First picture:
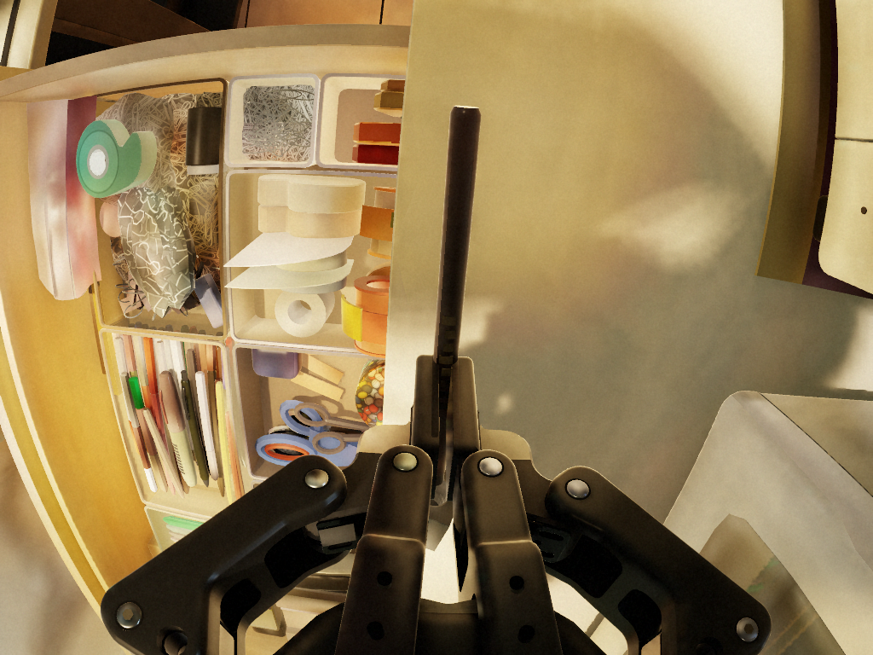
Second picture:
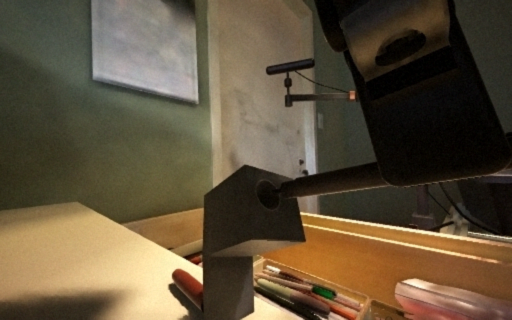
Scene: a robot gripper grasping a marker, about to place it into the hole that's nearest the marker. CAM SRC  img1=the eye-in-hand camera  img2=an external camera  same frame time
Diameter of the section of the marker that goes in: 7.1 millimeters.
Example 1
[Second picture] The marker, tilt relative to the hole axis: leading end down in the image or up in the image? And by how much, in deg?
up, 15 degrees
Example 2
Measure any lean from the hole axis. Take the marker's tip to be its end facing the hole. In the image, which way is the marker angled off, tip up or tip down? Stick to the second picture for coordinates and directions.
Tip up
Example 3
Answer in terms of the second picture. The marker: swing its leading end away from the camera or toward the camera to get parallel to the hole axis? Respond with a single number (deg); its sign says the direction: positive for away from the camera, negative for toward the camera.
3
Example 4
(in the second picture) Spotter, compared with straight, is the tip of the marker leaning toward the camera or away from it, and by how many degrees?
Toward the camera, 3°
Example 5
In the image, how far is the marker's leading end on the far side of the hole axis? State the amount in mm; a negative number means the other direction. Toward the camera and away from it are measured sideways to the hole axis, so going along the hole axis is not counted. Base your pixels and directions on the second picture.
0.4
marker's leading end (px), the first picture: (433, 489)
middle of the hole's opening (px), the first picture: (434, 490)
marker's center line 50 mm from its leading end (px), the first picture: (443, 387)
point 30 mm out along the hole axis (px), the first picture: (448, 455)
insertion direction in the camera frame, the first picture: [-0.16, 0.68, 0.71]
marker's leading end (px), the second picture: (271, 192)
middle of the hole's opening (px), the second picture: (268, 194)
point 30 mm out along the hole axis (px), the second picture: (333, 159)
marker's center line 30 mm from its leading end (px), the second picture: (350, 178)
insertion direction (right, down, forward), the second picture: [-0.62, 0.46, 0.64]
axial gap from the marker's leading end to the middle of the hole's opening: 1.7 mm
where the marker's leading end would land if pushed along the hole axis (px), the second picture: (268, 193)
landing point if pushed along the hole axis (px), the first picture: (433, 491)
